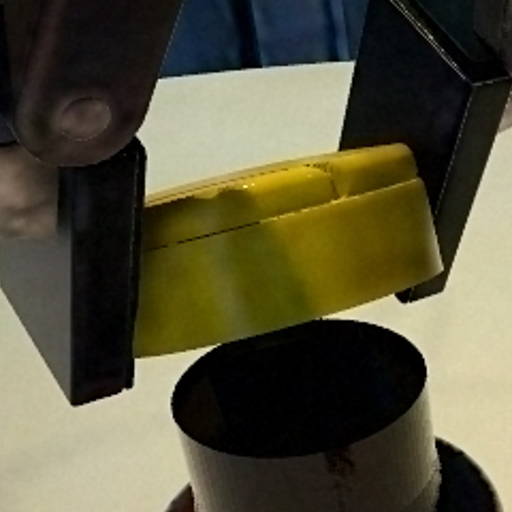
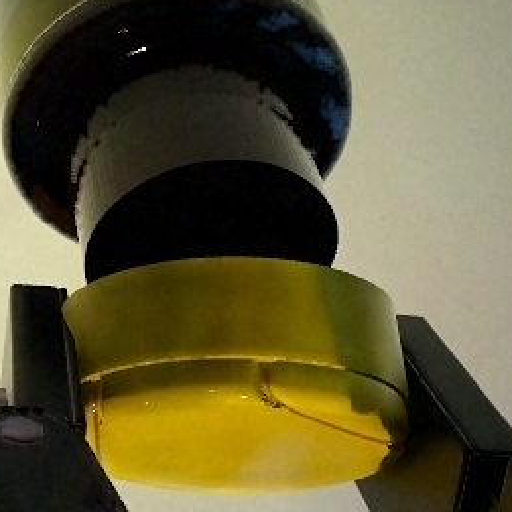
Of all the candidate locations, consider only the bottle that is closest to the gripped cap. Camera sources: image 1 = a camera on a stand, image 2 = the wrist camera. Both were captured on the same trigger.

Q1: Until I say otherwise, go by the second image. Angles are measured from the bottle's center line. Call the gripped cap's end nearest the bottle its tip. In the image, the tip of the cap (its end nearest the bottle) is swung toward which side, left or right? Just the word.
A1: right

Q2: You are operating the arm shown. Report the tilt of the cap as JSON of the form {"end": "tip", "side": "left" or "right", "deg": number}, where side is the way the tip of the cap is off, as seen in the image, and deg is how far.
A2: {"end": "tip", "side": "right", "deg": 12}

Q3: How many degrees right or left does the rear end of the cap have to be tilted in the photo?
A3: 12° right.

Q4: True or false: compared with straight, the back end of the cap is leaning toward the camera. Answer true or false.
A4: false

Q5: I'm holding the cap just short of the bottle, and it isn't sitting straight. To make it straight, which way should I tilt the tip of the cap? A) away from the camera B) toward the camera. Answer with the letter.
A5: A

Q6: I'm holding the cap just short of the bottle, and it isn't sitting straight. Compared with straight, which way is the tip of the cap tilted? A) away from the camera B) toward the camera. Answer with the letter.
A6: B
